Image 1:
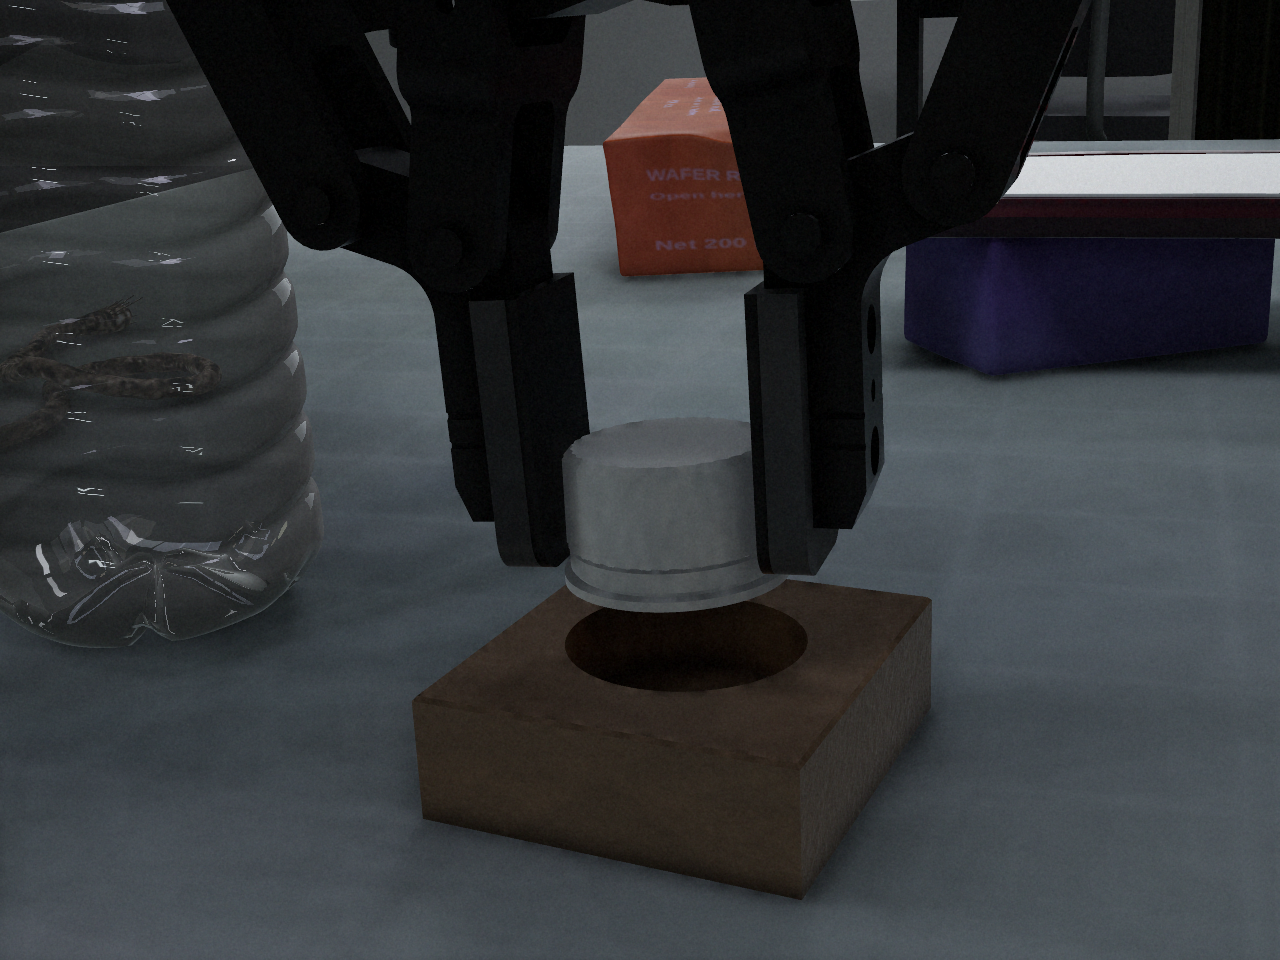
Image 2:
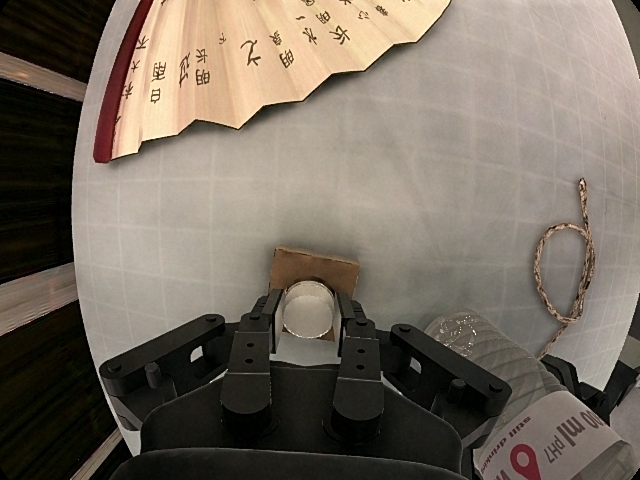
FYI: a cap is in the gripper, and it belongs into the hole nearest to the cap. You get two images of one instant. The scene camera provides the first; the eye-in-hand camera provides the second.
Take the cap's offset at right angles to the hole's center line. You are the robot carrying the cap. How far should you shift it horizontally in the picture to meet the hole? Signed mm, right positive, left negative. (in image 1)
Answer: +0.7 mm

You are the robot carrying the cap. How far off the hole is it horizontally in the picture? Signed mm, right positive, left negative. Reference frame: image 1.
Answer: -0.7 mm

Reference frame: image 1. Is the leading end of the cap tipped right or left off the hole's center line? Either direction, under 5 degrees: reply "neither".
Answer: neither

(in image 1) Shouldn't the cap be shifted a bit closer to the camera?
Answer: No

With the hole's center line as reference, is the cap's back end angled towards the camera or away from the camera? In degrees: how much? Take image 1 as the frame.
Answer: Away, 1.3 degrees
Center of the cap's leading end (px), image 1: (677, 570)
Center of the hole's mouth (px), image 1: (685, 638)
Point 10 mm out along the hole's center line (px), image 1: (683, 572)
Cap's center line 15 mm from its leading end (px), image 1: (669, 466)
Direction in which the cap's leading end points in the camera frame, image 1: [0.08, 0.96, 0.28]
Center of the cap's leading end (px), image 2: (309, 305)
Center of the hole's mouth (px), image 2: (310, 301)
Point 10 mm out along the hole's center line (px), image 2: (308, 307)
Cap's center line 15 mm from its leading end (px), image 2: (308, 315)
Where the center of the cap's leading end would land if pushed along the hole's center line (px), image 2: (310, 299)
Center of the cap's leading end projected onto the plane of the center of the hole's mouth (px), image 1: (680, 643)
